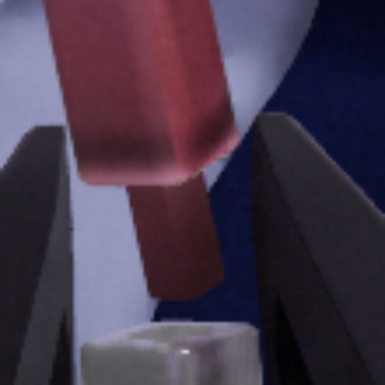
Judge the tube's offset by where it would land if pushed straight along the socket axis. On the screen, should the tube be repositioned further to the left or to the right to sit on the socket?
It should be repositioned further to the left.
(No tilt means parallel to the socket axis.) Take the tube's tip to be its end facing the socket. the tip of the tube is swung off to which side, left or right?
right
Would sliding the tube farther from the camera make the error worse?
Yes
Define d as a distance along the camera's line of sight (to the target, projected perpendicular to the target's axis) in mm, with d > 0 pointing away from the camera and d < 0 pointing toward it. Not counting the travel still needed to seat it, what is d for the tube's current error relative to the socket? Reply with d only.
7.9
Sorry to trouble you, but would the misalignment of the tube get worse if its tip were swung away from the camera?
Yes
